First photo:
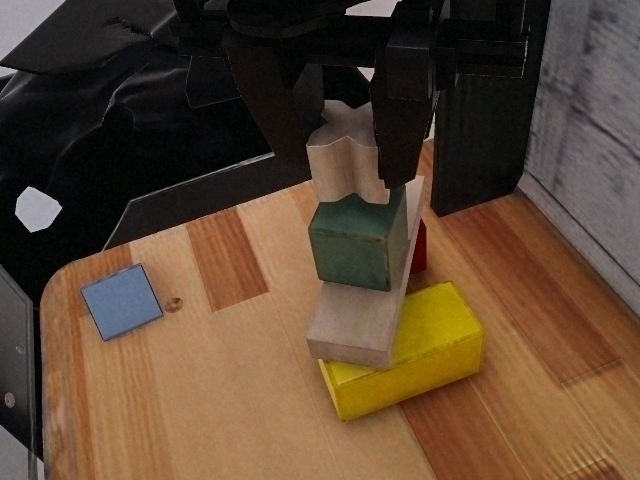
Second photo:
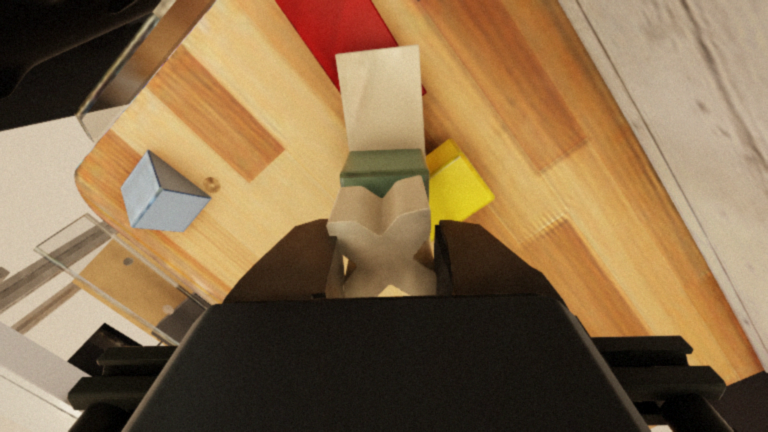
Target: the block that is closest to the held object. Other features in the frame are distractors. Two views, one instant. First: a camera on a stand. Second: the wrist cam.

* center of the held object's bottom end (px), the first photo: (357, 179)
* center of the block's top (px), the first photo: (357, 205)
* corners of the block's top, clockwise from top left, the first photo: (331, 172), (406, 181), (386, 241), (305, 229)
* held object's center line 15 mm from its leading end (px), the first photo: (353, 145)
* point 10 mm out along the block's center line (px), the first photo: (354, 184)
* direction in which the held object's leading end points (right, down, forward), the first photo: [0.13, 0.67, 0.73]
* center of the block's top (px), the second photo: (386, 214)
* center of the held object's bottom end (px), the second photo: (386, 219)
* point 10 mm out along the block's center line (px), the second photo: (386, 228)
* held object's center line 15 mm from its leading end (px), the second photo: (385, 242)
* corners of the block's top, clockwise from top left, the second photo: (338, 173), (430, 169), (429, 252), (346, 254)
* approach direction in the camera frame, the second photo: [0.00, -0.42, 0.91]
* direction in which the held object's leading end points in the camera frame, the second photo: [0.01, -0.42, 0.91]
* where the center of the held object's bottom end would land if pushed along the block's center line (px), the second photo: (386, 206)
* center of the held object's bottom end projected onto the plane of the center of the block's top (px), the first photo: (360, 199)
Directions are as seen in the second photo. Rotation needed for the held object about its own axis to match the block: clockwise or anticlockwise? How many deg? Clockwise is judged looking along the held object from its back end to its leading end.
clockwise, 7°
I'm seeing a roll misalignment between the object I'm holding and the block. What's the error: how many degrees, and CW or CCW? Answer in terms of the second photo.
7° CCW
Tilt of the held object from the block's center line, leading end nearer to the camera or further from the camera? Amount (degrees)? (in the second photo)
0°
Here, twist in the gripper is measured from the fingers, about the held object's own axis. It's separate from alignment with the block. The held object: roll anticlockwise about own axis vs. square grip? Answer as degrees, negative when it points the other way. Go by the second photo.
7
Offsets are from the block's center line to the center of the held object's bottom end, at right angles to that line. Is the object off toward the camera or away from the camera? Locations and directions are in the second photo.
toward the camera
